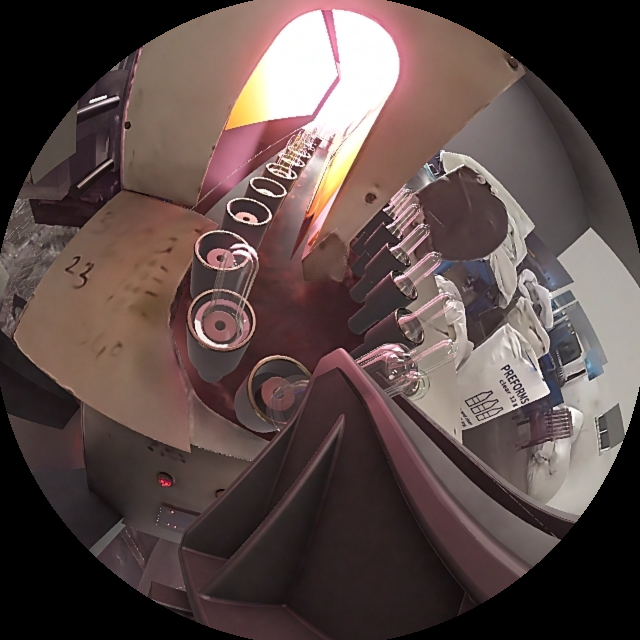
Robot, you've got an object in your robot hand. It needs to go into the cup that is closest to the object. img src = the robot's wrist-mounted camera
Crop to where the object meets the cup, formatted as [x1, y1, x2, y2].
[200, 260, 510, 570]
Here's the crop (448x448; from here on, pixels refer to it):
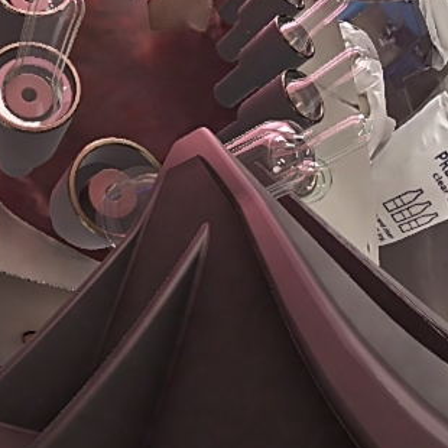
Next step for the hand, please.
Swing the object's back end 9 deg toward the viewer, pivoting on its leading end. Move the object 12 mm toward the top of the picture and 6 mm away from the viewer. Then push it straight in.
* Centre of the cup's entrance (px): (121, 187)
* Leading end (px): (129, 222)
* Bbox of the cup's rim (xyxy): [75, 143, 164, 234]
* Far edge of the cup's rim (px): (158, 169)
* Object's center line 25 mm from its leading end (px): (174, 204)
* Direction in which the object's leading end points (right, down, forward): [-0.59, 0.51, 0.62]
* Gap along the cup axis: 4 mm
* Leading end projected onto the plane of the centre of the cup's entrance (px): (125, 224)
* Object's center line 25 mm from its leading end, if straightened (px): (163, 209)
